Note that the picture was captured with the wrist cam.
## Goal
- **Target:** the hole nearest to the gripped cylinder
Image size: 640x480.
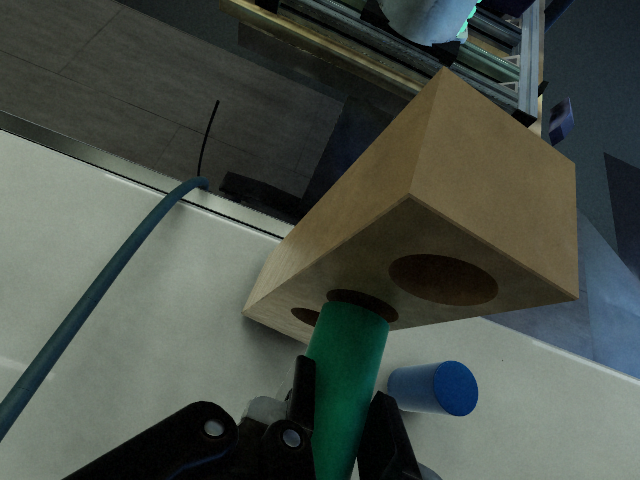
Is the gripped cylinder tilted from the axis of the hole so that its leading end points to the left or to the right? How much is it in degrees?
0.5 degrees right
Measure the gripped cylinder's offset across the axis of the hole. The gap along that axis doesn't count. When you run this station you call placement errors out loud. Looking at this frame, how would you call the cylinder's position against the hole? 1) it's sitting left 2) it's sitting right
1
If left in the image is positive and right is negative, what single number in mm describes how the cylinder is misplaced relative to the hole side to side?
+1.1 mm
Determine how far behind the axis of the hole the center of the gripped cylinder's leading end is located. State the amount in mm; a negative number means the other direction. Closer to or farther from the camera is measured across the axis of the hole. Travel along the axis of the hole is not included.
6.2
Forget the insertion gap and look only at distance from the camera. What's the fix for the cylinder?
Move it toward the camera.
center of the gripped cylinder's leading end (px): (355, 316)
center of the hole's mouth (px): (361, 306)
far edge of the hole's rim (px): (358, 317)
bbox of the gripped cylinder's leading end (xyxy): [322, 300, 390, 330]
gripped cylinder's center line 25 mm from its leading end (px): (337, 375)
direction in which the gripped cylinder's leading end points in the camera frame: [0.34, -0.82, 0.46]
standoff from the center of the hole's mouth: 2.6 mm
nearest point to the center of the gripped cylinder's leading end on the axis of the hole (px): (359, 312)
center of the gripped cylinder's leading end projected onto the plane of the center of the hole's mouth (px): (357, 310)
